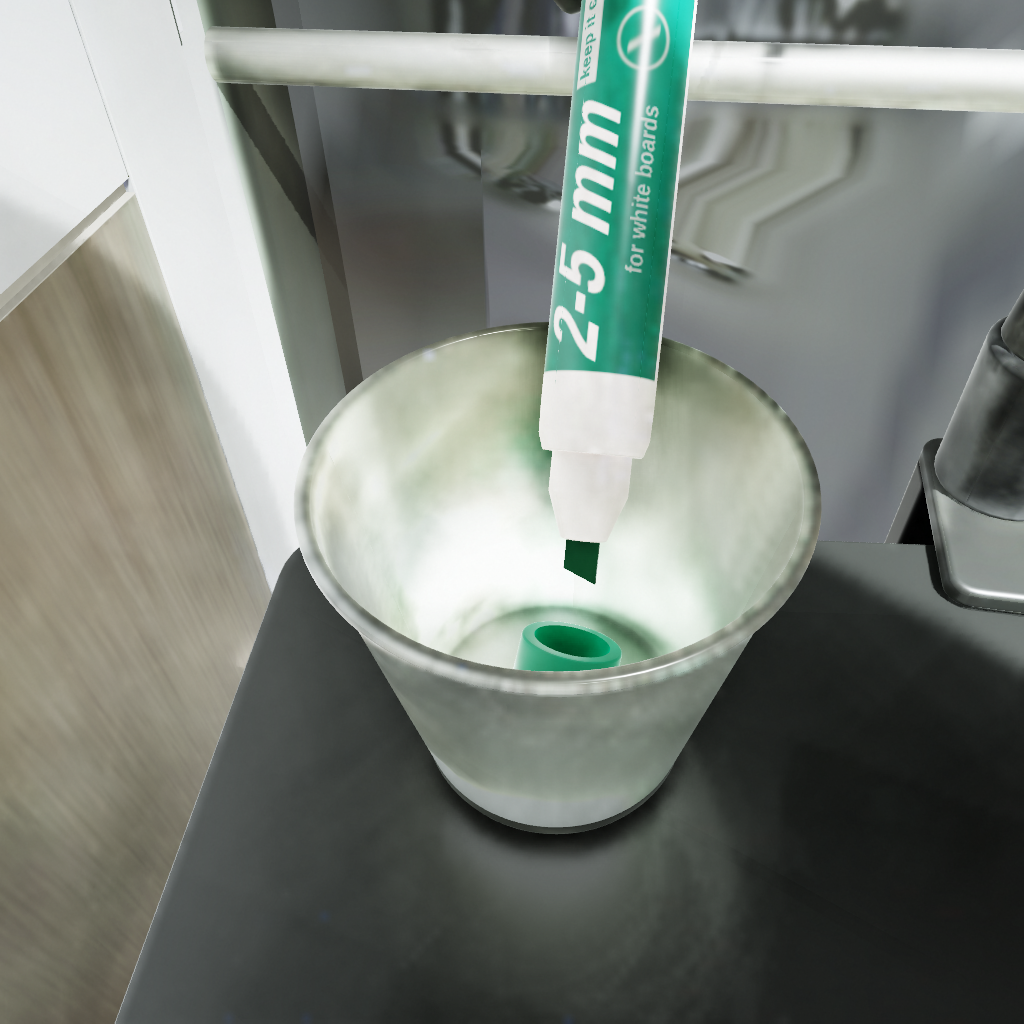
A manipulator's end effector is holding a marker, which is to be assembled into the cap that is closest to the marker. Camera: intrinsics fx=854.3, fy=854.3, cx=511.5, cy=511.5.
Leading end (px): (583, 582)
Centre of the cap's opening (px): (572, 640)
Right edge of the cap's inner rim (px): (610, 649)
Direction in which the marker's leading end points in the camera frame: [-0.10, 0.99, 0.06]
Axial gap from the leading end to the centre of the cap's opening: 11.4 mm
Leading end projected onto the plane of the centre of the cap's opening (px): (567, 651)
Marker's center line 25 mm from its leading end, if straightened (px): (618, 421)
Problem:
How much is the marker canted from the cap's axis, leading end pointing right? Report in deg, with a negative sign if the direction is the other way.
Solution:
7
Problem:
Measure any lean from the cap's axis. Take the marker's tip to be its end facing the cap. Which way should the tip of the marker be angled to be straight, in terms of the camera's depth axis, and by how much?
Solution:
Away from the camera, 9°
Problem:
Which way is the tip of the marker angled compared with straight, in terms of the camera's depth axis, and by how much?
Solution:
Toward the camera, 9°
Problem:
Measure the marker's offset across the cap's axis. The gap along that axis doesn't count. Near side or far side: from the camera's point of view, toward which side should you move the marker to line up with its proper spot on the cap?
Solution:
Far side
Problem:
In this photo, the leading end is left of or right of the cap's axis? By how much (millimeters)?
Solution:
Left, 0.3 mm
